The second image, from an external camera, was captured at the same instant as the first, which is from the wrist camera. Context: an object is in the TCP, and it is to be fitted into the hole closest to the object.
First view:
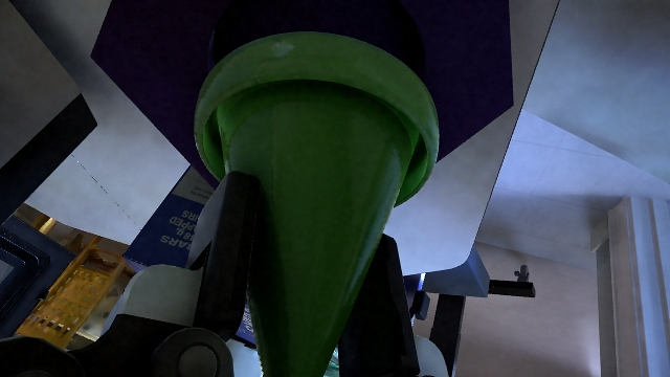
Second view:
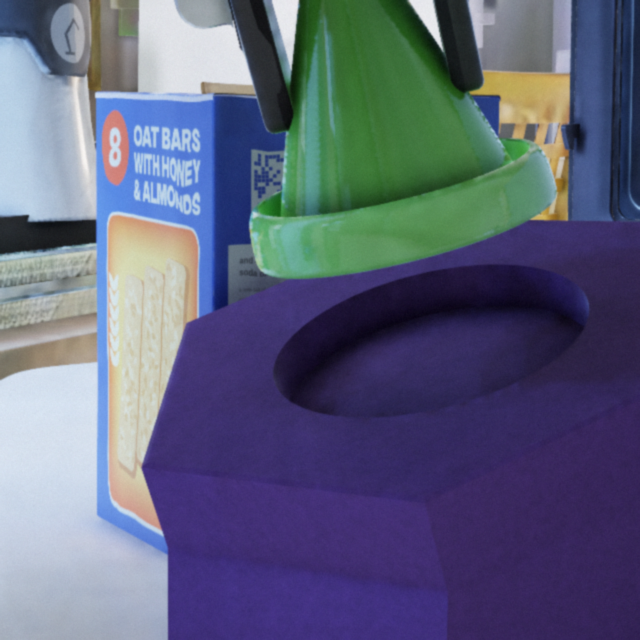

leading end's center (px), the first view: (318, 130)
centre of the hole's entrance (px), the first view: (318, 83)
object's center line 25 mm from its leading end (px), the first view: (311, 200)
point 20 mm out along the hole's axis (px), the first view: (319, 119)
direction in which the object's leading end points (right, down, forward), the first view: [0.06, -0.84, 0.55]
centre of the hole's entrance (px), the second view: (429, 336)
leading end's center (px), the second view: (407, 231)
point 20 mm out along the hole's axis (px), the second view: (410, 259)
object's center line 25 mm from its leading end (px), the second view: (381, 126)
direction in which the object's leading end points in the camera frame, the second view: [0.25, 0.94, 0.22]
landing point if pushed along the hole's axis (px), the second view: (433, 336)
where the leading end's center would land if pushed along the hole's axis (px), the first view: (317, 80)
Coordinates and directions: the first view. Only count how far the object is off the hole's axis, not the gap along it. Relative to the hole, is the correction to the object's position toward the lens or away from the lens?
Away from the lens
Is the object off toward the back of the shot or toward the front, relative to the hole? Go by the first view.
Toward the front
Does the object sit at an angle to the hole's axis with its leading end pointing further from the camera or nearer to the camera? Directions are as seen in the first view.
nearer
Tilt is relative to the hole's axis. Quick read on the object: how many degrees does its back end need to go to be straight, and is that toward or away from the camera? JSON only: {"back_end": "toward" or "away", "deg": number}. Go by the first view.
{"back_end": "toward", "deg": 9.1}
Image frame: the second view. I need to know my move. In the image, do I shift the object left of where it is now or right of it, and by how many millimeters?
Left of it, 0.9 mm
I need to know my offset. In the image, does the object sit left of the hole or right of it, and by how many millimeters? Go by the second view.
Right of it, 0.9 mm
